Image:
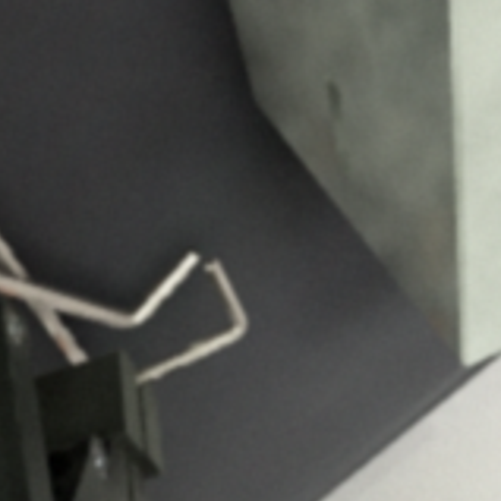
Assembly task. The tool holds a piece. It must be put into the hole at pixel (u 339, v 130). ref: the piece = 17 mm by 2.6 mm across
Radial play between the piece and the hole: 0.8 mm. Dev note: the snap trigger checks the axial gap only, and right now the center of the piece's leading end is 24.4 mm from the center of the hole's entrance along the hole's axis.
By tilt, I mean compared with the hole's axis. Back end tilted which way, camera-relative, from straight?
Away from the camera.
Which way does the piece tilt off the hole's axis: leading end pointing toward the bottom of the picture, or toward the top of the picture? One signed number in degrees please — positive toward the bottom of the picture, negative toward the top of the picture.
-0.3
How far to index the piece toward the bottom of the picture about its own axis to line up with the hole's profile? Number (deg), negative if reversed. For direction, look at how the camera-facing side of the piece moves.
+9.2
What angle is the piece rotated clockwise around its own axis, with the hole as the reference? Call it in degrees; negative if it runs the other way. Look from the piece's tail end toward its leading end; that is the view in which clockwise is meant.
-9.2
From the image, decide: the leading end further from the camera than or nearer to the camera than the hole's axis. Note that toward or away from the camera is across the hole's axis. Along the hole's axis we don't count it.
further
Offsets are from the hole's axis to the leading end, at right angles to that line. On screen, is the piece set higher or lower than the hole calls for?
lower
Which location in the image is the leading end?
[234, 294]
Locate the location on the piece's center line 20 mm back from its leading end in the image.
[125, 347]
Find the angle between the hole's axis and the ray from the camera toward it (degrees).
74.5
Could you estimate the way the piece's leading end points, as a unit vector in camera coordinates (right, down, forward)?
[0.88, -0.43, -0.18]
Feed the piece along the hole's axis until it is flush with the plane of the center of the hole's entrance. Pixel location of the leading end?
[372, 227]
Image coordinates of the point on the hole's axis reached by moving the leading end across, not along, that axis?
[194, 202]
